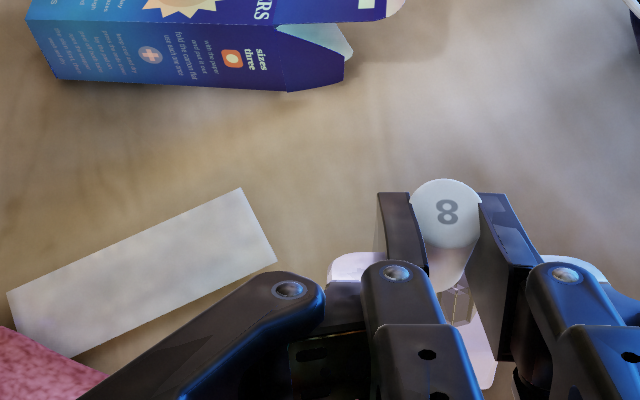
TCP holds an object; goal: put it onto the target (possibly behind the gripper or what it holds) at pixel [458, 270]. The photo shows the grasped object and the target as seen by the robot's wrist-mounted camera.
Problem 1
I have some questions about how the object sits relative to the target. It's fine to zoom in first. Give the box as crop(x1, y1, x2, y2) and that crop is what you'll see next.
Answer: crop(350, 160, 520, 330)
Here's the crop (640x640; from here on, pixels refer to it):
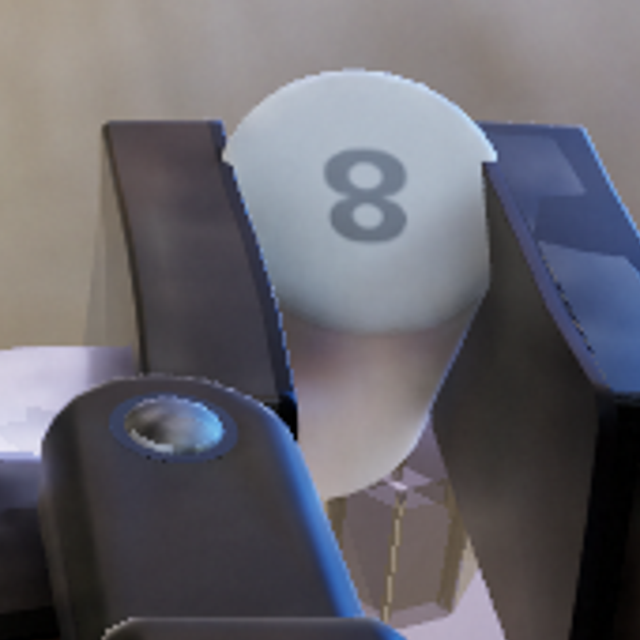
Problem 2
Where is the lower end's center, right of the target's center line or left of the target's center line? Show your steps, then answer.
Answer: Lower end at x=298, y=374, target at x=407, y=417
Gap along the axis ≈ 6.5 mm
Pushed straight on, it lands at x=297, y=414
Its miss has a component of 110.5 px left
Scale that way ≈ 14.82 px/mm
Offset = 110.5 / 14.82 = 7.5 mm
Answer: left
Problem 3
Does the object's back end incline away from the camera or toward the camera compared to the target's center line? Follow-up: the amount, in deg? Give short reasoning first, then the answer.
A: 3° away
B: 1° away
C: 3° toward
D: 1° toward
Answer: If it were straight, the object would be seen about 25° from end-on
It's seen about 24° from end-on
Its back end leans 25 - 24 = 1° toward the camera, so its lower end points away from the camera
Answer: D
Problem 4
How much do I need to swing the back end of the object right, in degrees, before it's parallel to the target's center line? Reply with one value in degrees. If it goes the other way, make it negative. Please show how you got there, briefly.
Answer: Lower end at x=298, y=374
20 mm back along its center line: x=345, y=250
If it were straight, that would be at x=304, y=236
The difference has a component of 42.8 px right
At about 16.76 px/mm, that's 42.8 / 16.76 = 2.6 mm
Its back end leans asin(2.6 / 20) = 7° that way, so its lower end points left
Answer: -7
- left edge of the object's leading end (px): x=165, y=355
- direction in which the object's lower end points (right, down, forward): [-0.01, 0.45, 0.89]
